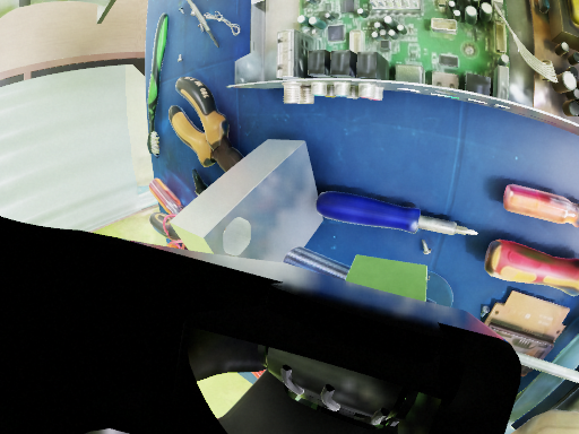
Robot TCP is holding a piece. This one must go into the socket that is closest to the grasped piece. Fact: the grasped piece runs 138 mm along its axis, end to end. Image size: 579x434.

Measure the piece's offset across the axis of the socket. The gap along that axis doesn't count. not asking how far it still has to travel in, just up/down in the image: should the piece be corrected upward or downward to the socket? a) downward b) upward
b
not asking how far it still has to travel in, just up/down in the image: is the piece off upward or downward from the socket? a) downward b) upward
a
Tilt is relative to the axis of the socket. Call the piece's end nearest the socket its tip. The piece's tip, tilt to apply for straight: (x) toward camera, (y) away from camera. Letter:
x
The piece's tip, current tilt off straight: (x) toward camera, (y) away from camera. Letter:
y
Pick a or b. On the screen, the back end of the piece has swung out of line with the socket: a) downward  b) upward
a
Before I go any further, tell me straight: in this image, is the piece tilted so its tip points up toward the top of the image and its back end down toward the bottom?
Yes
